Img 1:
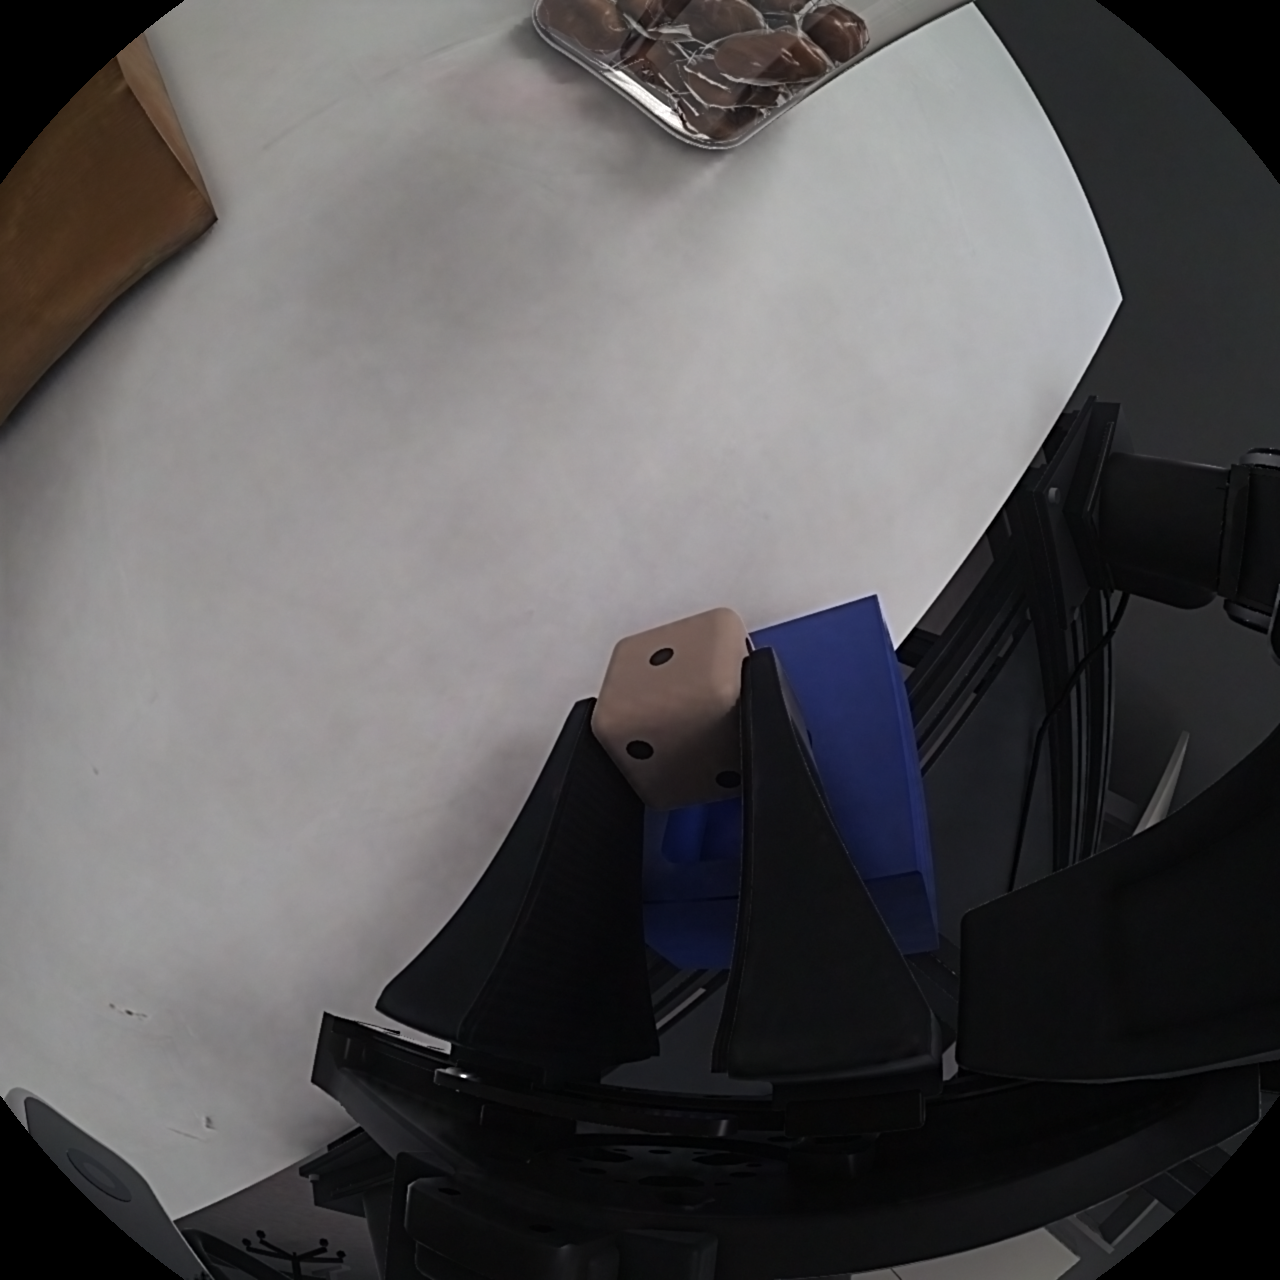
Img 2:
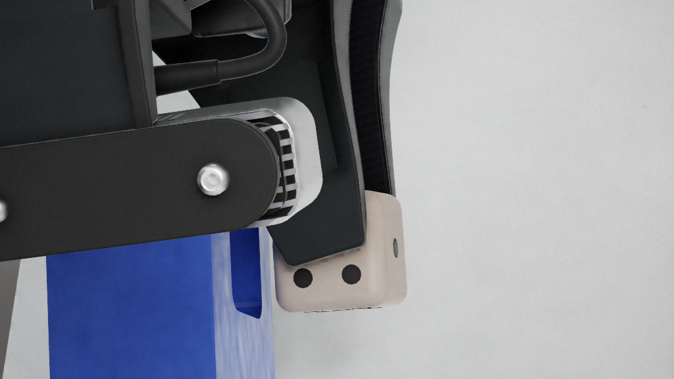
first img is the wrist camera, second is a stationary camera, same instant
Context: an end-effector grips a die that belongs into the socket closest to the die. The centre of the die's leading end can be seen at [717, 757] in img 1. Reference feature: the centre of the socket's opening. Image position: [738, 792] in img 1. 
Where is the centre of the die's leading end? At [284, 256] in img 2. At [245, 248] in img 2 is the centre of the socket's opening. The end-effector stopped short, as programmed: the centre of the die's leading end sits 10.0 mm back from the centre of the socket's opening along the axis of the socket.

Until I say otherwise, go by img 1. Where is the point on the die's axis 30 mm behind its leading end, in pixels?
[661, 657]

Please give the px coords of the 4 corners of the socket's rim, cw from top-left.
[684, 750], [812, 721], [809, 847], [656, 865]

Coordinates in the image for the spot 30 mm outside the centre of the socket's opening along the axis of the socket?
[680, 704]

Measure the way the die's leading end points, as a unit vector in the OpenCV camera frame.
[0.44, 0.77, 0.47]

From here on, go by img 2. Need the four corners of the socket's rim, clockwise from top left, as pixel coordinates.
[226, 172], [257, 191], [262, 320], [232, 308]

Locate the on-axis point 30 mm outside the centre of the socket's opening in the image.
[357, 240]

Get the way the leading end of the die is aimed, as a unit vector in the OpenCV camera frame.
[-0.97, 0.08, 0.24]

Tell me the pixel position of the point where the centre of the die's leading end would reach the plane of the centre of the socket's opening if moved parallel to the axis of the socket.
[246, 259]

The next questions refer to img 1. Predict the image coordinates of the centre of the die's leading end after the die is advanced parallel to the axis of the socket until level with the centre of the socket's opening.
[734, 784]

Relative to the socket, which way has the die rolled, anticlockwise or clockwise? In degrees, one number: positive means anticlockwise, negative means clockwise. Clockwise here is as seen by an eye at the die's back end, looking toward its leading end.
5

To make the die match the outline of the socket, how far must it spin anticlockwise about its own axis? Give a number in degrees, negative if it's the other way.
-5

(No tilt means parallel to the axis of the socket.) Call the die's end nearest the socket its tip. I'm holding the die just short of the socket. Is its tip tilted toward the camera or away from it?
Away from the camera.

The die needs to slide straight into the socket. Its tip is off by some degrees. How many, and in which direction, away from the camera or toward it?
2 degrees, away from the camera.

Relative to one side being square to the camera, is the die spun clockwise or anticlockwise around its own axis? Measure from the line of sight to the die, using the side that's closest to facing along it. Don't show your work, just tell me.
Clockwise

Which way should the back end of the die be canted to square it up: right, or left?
It should be canted left.

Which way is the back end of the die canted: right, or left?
It's canted right.

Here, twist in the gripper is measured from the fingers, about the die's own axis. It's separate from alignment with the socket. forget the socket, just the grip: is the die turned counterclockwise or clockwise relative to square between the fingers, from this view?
counterclockwise

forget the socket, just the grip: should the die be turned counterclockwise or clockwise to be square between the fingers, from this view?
clockwise

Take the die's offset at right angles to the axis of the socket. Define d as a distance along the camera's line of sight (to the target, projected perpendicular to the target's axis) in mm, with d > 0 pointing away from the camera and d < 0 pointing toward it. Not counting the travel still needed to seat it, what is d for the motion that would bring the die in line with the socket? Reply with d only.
-3.1

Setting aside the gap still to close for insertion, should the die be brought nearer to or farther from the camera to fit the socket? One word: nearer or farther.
nearer

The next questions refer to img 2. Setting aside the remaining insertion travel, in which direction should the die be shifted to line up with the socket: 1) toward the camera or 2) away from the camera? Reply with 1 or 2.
1
